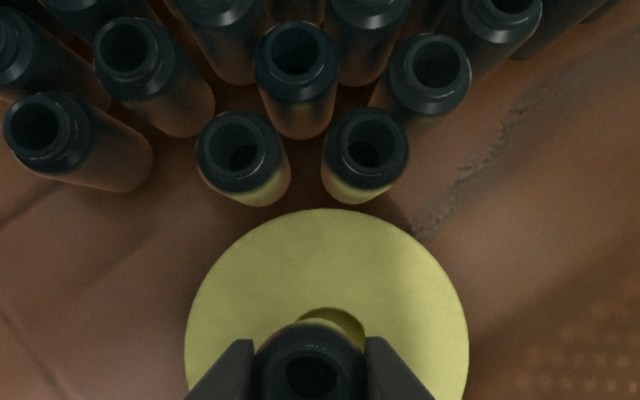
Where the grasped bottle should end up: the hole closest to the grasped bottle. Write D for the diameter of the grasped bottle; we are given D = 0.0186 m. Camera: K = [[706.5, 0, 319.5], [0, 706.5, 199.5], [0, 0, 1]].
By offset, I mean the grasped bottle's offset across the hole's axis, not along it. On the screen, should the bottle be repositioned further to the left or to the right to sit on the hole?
It should be repositioned further to the right.
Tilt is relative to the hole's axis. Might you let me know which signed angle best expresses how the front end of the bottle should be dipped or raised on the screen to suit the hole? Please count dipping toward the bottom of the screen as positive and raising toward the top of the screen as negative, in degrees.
-6°
